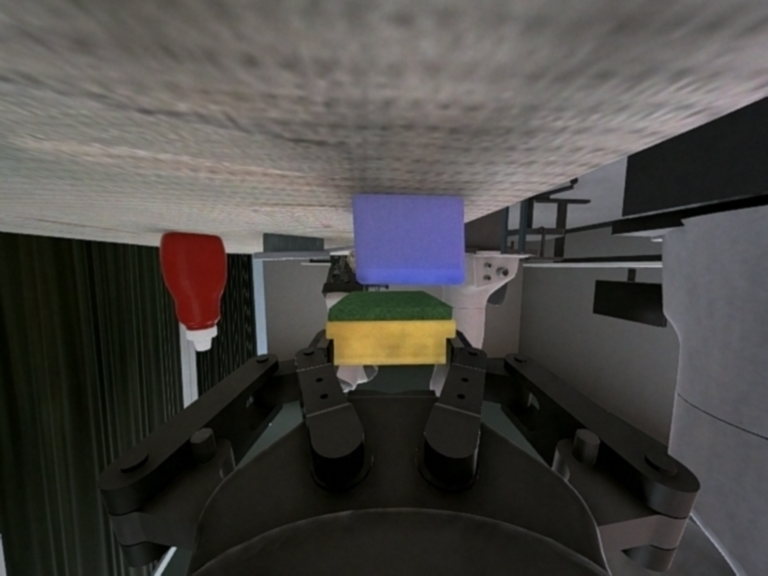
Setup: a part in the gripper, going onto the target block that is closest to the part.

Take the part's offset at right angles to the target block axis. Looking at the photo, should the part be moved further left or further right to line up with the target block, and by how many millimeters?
Further right, 12.9 mm

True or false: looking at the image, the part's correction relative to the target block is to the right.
True
